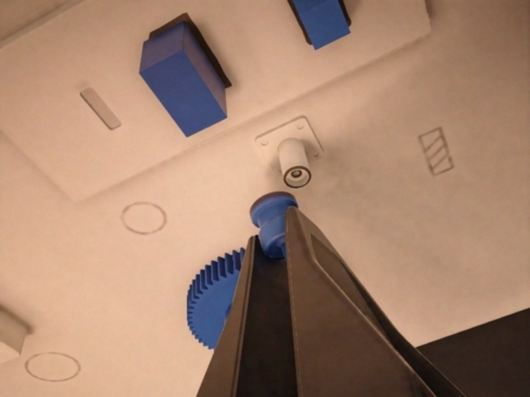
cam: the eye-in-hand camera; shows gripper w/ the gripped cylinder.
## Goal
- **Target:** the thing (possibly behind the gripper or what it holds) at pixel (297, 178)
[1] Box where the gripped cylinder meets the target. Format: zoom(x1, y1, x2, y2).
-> zoom(210, 140, 330, 260)
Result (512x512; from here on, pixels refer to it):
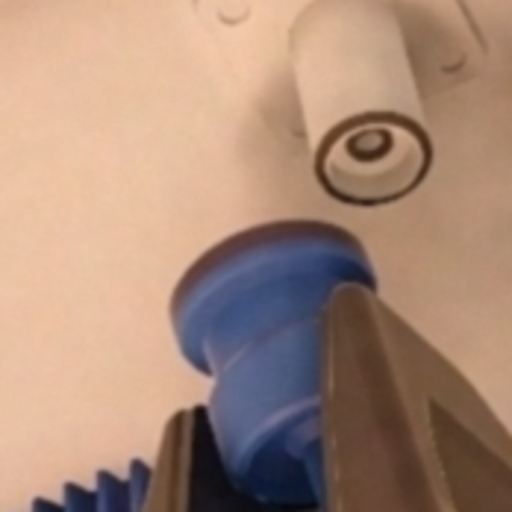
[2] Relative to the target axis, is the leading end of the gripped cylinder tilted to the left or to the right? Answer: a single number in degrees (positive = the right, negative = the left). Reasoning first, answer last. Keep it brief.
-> Leading end at (267, 284)
10 mm back along its center line: (308, 396)
If it were straight, that would be at (284, 383)
The difference has a component of 20.3 px to the right
At about 14.81 px/mm, that's 20.3 / 14.81 = 1.4 mm
Its back end leans asin(1.4 / 10) = 8° that way, so its leading end points to the left
Answer: -8
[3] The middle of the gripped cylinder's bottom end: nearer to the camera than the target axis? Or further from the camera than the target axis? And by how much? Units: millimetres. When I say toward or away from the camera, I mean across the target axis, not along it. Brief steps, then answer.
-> Leading end at (267, 284), target at (374, 163)
Gap along the axis ≈ 4.3 mm
Pushed straight on, it lands at (260, 244)
Its miss has a component of 56.4 px further from the camera
Scale that way ≈ 10.67 px/mm
Offset = 56.4 / 10.67 = 5.3 mm
Answer: Further, 5.3 mm
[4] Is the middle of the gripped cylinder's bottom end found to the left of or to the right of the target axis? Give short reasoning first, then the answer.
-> Leading end at (267, 284), target at (374, 163)
Gap along the axis ≈ 4.3 mm
Pushed straight on, it lands at (260, 244)
Its miss has a component of 127.8 px to the left
Scale that way ≈ 14.1 px/mm
Offset = 127.8 / 14.1 = 9.1 mm
Answer: Left
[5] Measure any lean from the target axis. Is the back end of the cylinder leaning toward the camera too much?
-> No
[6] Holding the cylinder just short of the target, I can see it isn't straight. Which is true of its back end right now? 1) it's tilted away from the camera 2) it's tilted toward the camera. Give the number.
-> 1
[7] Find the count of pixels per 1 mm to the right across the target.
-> 14.3
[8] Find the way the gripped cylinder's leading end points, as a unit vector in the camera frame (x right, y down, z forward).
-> [-0.27, -0.75, 0.60]
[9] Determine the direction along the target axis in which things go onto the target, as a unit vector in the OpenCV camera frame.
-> [-0.10, -0.66, 0.75]
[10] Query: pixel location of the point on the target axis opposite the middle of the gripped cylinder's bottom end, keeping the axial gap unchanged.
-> (383, 202)
